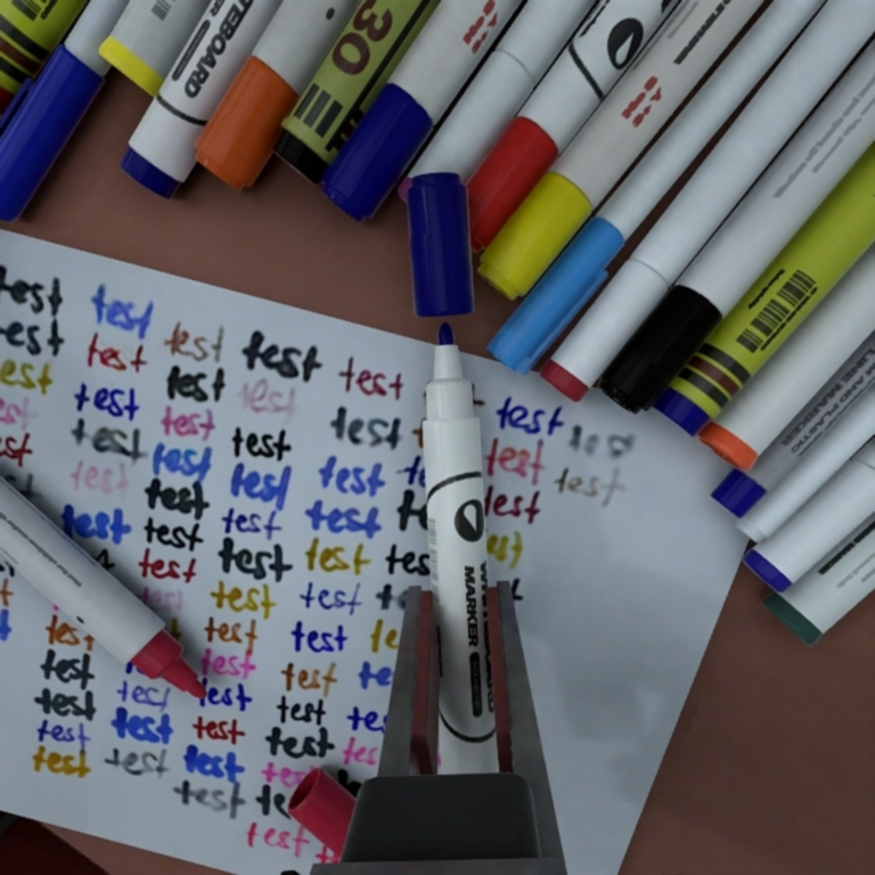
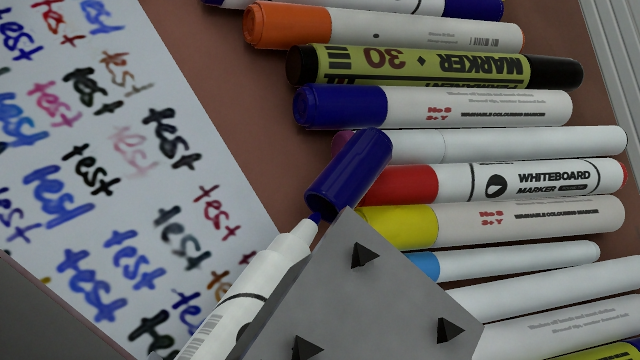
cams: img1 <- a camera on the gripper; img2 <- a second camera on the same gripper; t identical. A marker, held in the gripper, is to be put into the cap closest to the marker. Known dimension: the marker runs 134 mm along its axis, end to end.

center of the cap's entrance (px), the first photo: x=444, y=314
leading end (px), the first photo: x=445, y=321
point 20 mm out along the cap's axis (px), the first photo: x=449, y=386
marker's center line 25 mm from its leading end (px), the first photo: x=450, y=412
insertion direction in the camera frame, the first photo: [-0.07, -0.96, -0.27]
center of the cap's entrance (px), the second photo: x=322, y=208
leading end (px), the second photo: x=319, y=212
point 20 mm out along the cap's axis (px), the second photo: x=287, y=252
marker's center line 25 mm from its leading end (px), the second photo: x=281, y=264
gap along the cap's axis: 2.0 mm
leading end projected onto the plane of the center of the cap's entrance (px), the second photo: x=322, y=208
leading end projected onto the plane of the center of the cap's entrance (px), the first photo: x=444, y=314
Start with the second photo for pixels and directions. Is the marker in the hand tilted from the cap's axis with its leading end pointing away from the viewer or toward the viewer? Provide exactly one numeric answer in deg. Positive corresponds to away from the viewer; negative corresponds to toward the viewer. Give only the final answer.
14
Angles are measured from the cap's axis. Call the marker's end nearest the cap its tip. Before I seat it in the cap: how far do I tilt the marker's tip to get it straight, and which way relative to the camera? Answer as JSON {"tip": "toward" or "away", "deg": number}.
{"tip": "toward", "deg": 14}
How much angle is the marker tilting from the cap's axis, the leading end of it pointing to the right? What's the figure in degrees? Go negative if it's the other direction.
-2
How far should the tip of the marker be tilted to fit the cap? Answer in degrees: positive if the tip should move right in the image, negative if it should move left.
+2°
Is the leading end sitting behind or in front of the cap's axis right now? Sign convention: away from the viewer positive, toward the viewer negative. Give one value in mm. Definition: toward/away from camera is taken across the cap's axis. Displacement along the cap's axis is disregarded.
0.2
